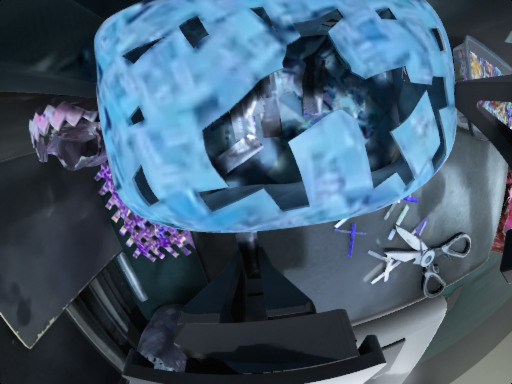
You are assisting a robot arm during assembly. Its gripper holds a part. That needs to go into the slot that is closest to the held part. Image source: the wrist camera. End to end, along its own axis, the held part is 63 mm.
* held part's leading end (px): (255, 278)
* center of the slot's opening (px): (258, 294)
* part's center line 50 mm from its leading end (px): (248, 239)
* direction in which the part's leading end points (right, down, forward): [0.10, 0.80, 0.59]
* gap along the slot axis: 8.7 mm
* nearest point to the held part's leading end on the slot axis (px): (256, 286)
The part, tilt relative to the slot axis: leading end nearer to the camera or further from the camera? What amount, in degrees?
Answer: further, 20°
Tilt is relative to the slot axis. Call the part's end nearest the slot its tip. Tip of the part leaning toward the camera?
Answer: No
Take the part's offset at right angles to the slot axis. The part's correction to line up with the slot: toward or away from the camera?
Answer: Toward
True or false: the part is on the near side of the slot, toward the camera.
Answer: False
